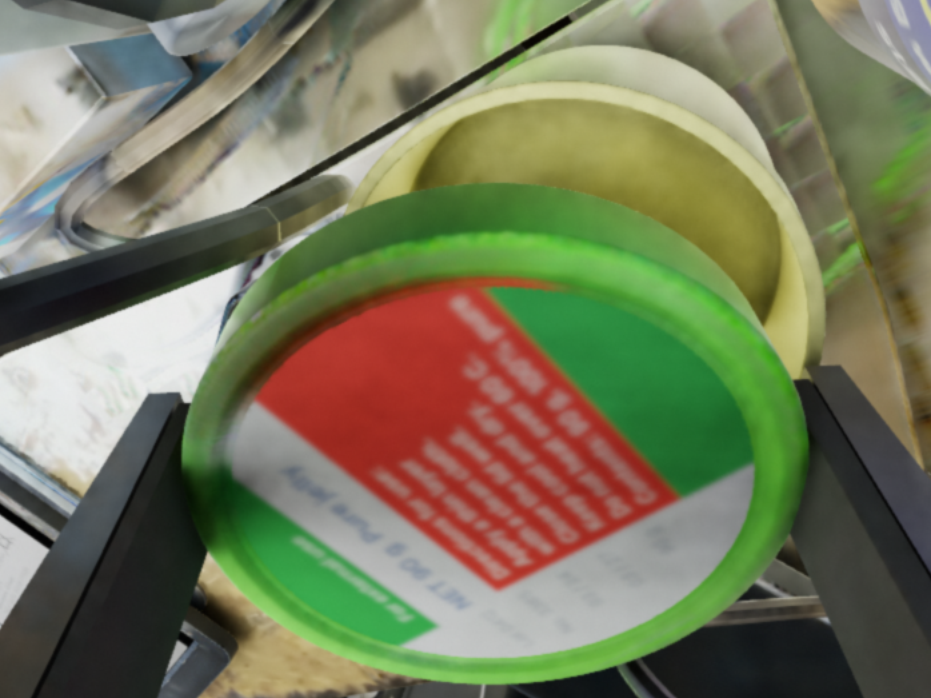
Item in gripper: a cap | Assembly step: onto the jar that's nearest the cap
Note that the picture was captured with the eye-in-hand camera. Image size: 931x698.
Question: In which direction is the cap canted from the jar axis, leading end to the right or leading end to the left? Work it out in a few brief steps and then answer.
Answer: Leading end at (486, 447)
10 mm back along its center line: (488, 504)
If it were straight, that would be at (466, 496)
The difference has a component of 23.4 px to the right
At about 8.57 px/mm, that's 23.4 / 8.57 = 2.7 mm
Its back end leans asin(2.7 / 10) = 16° that way, so its leading end points to the left
Answer: left

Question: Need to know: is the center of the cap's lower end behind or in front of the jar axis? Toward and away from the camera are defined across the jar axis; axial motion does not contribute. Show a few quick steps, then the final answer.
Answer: Leading end at (486, 447), jar at (551, 341)
Gap along the axis ≈ 11.7 mm
Pushed straight on, it lands at (505, 400)
Its miss has a component of 71.6 px away from the viewer
Scale that way ≈ 6.2 px/mm
Offset = 71.6 / 6.2 = 11.5 mm
Answer: behind

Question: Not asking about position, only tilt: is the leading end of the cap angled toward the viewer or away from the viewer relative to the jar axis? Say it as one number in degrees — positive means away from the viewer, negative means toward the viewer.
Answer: -2

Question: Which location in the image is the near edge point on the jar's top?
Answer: (648, 93)

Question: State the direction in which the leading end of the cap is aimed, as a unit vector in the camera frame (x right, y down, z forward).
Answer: [0.03, -0.58, 0.81]

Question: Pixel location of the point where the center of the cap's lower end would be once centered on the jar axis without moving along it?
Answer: (536, 385)

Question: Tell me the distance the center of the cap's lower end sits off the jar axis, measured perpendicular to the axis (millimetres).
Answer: 11.9 mm
